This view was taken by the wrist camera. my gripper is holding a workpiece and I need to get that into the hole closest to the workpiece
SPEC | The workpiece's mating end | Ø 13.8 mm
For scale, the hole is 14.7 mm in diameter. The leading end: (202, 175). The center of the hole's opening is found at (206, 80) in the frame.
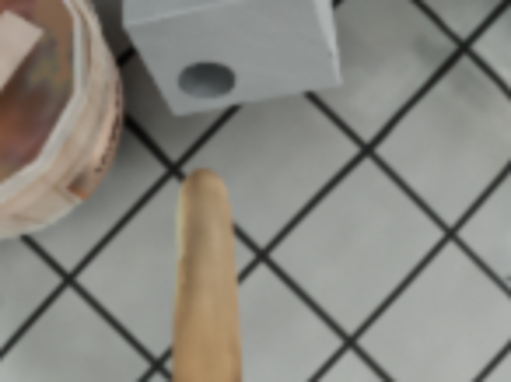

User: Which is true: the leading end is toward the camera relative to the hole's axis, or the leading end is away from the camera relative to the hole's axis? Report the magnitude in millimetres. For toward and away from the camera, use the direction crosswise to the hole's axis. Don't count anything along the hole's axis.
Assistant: 1 mm toward

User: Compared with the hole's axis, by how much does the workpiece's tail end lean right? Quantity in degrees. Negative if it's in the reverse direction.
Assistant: 0

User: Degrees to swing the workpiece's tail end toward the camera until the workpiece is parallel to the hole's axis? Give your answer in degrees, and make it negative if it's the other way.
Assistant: -2
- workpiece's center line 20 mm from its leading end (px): (204, 248)
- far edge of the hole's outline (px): (207, 98)
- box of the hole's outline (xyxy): [177, 62, 236, 98]
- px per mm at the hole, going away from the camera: 2.5
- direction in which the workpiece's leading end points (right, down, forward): [-0.01, -0.94, 0.35]
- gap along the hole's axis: 29 mm
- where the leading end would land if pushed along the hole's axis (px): (200, 78)
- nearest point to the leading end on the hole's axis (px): (209, 177)
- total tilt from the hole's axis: 2°
